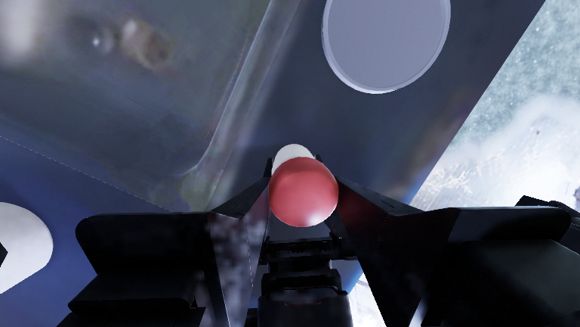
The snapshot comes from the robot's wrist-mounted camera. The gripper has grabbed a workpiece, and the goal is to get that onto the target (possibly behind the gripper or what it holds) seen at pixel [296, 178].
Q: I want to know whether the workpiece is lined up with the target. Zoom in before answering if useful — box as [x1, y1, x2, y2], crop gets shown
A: [250, 140, 370, 260]
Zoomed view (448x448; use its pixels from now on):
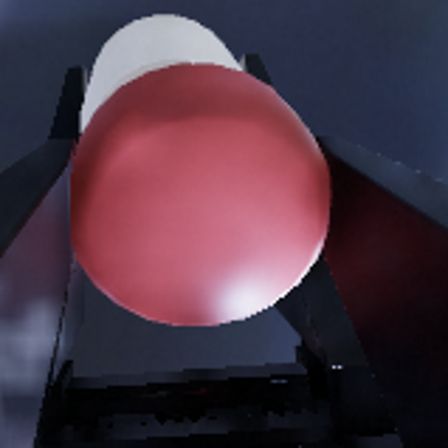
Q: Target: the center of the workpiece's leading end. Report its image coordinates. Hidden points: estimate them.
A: [192, 179]
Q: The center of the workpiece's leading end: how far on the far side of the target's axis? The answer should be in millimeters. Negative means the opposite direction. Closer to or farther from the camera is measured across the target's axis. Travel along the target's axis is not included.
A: 1.8
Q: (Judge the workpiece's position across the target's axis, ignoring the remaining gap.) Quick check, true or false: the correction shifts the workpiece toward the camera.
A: True
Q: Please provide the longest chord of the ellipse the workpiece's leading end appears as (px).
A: 241 px
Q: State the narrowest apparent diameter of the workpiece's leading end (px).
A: 220 px
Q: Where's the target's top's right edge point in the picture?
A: [258, 127]
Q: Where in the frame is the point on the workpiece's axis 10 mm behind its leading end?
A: [199, 206]
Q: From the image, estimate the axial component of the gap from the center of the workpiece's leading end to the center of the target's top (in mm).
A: 16.8 mm
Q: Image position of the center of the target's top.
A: [173, 144]
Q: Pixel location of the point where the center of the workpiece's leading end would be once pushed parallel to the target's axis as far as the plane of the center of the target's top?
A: [185, 151]
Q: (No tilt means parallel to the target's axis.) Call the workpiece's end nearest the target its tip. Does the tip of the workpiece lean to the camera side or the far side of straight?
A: It leans to the camera side, by 6°.
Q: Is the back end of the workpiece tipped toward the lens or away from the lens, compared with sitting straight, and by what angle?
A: Away from the lens, 6°
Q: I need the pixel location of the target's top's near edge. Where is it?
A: [156, 60]
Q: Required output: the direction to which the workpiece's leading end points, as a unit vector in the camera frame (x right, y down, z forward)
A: [-0.04, -0.30, 0.95]
